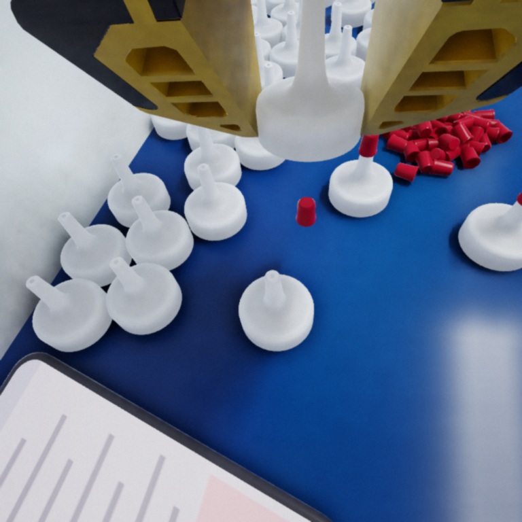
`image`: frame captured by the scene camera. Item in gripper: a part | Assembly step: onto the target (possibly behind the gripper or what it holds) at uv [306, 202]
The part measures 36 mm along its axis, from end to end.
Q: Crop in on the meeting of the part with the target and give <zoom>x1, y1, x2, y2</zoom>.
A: <zoom>200, 10, 430, 240</zoom>
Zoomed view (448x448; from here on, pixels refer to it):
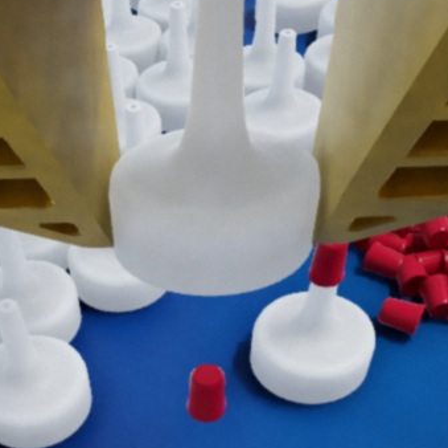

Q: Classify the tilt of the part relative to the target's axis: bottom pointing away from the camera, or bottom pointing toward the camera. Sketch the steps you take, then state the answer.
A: If it were straight, the part would be seen about 52° from end-on
It's seen about 60° from end-on
Its top leans 60 - 52 = 8° away from the camera, so its bottom points toward the camera
So: Toward

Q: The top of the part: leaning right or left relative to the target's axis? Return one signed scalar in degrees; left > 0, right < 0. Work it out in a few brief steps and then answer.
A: Bottom at (210, 238)
30 mm back along its center line: (219, 22)
If it were straight, that would be at (217, 35)
The difference has a component of 2.0 px right
At about 7.97 px/mm, that's 2.0 / 7.97 = 0.3 mm
Its top leans asin(0.3 / 30) = 1° that way, so its bottom points left
So: -1

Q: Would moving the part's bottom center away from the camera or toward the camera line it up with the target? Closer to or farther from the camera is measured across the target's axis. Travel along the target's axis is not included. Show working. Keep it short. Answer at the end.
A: Bottom at (210, 238), target at (207, 374)
Gap along the axis ≈ 34.0 mm
Pushed straight on, it lands at (206, 380)
Its miss has a component of 5.6 px toward the camera
Scale that way ≈ 3.72 px/mm
Offset = 5.6 / 3.72 = 1.5 mm
So: Away

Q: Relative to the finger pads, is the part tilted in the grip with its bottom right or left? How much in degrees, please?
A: 1 degree left

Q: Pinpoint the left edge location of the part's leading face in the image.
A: (112, 239)

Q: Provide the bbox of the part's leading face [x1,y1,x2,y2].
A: [112, 190, 312, 296]

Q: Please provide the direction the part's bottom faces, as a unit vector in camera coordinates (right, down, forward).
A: [0.07, 0.65, 0.76]
